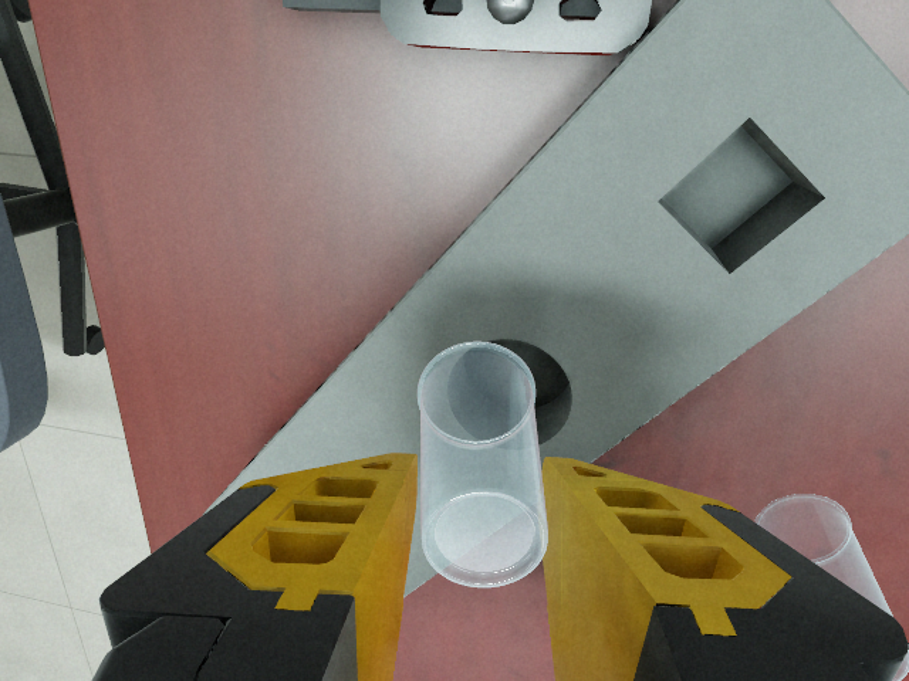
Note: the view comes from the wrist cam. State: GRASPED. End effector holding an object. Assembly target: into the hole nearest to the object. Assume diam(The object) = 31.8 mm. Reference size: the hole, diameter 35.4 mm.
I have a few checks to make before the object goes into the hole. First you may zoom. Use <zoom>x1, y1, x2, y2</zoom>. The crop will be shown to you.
<zoom>290, 220, 690, 620</zoom>
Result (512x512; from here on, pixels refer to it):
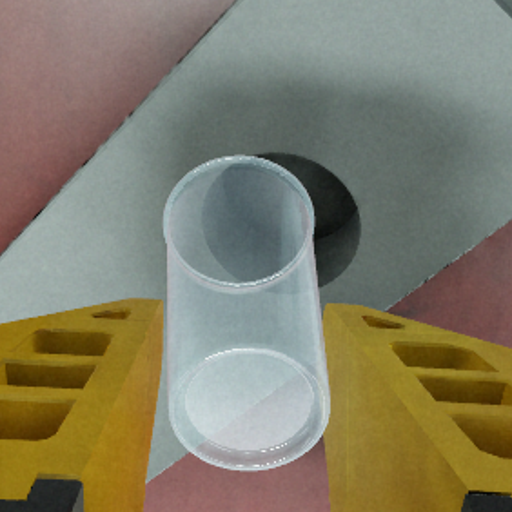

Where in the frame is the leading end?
[238, 223]

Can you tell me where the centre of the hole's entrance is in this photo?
[279, 226]

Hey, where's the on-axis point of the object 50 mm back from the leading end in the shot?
[248, 387]

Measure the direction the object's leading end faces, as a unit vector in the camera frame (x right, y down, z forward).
[0.01, -0.41, 0.91]

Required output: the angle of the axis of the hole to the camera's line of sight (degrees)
30 degrees

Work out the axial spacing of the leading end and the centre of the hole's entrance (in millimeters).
8.8 mm

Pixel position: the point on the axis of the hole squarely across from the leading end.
[274, 246]

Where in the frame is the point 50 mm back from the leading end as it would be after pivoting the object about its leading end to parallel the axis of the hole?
[180, 380]

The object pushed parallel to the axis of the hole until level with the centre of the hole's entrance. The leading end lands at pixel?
[245, 204]

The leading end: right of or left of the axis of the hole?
left

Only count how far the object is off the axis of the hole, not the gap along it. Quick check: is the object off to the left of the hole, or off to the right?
It's off to the left.

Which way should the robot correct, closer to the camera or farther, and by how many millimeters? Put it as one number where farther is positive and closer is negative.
+2.7 mm

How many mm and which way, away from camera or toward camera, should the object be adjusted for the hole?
2.7 mm away from the camera.

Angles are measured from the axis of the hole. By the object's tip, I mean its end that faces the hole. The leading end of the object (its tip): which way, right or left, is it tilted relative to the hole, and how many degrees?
Left, 12°
